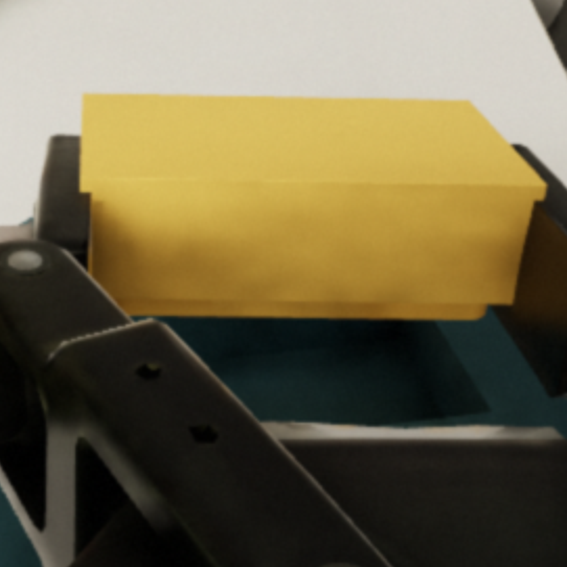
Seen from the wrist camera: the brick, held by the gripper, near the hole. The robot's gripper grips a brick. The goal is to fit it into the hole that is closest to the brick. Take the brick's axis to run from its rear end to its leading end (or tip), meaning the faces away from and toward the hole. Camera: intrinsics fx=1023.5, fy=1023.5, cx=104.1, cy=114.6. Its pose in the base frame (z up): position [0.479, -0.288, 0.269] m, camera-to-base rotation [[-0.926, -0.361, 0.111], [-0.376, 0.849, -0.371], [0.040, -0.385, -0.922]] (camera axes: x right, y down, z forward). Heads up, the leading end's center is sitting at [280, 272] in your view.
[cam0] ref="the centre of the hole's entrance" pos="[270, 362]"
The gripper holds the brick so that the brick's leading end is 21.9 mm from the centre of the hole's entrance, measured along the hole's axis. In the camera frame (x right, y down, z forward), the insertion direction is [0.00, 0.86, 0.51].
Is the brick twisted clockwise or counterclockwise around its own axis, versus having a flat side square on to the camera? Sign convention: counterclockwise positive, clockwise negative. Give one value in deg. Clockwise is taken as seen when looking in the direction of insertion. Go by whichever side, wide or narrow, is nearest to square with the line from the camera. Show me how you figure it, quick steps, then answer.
Across its leading end, its midline runs from [96, 269] to [462, 274]
Square to the camera, that would run from [100, 249] to [471, 296]
So it's rolled about 13° counterclockwise
Final answer: 13
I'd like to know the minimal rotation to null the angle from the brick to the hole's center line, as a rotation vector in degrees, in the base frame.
[-8, -2, 1]
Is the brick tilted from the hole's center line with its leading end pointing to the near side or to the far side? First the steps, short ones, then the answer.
If it were straight, the brick would be seen about 51° from end-on
It's seen about 60° from end-on
Its rear end leans 60 - 51 = 9° to the far side, so its leading end points to the near side
Final answer: Near side
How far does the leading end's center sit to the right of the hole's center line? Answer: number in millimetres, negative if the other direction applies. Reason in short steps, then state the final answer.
Leading end at [280, 272], hole at [270, 362]
Gap along the axis ≈ 21.9 mm
Pushed straight in, it lands at [268, 372]
Its miss has a component of 0.2 px left
Scale that way ≈ 5.94 px/mm
Offset = 0.2 / 5.94 = 0.0 mm
Final answer: 0.0
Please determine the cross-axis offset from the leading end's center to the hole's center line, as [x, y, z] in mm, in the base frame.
[0.2, -2.0, -1.4]
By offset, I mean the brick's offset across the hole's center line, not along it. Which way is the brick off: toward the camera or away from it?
Toward the camera, 2.5 mm.
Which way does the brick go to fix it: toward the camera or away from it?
Away from the camera, 2.5 mm.
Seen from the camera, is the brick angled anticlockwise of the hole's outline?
No
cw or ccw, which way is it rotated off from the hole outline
cw
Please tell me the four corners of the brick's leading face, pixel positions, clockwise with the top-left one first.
[96, 228], [436, 234], [492, 322], [96, 316]
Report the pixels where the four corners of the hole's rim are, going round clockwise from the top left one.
[71, 318], [410, 282], [492, 411], [97, 460]
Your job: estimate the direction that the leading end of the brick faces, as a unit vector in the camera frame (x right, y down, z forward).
[-0.02, 0.92, 0.38]
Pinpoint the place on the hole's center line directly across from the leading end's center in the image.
[281, 262]
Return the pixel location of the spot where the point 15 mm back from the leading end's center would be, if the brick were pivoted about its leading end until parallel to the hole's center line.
[288, 194]
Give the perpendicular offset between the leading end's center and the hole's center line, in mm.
2.5
